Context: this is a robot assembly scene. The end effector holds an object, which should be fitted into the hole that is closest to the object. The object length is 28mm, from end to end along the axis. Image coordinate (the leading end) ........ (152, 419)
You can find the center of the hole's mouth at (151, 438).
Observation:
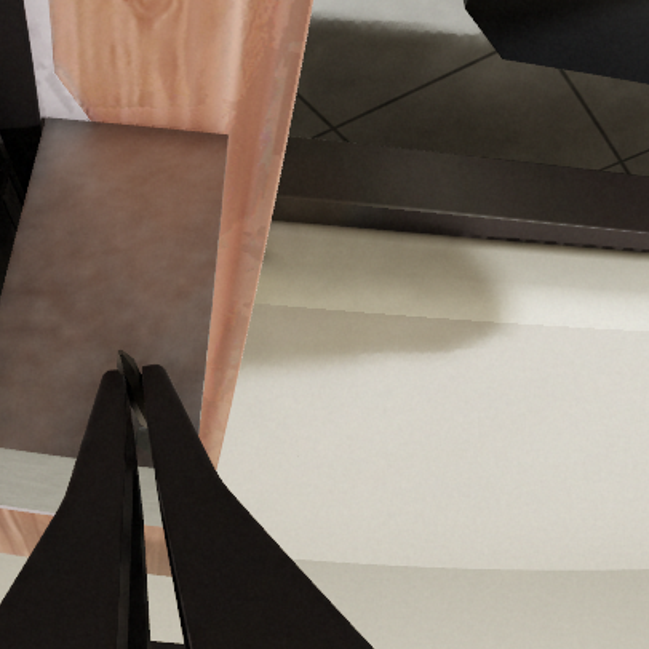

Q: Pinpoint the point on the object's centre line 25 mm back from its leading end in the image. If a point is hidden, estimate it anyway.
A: (124, 360)

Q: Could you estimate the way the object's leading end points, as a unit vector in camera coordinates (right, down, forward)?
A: [0.18, 0.58, 0.79]

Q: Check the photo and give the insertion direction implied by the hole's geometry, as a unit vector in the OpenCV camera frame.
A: [0.00, 0.61, 0.79]

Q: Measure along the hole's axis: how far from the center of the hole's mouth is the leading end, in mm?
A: 17.9 mm

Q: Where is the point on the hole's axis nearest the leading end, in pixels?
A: (152, 401)

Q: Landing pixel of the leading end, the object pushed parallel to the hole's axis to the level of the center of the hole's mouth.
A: (151, 454)

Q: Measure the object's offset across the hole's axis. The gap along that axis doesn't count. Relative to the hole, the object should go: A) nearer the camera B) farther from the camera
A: B

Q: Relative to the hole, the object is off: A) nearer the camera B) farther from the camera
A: A

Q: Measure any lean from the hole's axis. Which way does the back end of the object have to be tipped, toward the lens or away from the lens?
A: Away from the lens

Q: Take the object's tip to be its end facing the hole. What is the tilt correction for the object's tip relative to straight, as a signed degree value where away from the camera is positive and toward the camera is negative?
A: -2°

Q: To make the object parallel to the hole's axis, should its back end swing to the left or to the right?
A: right

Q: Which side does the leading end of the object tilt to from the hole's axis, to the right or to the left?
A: right
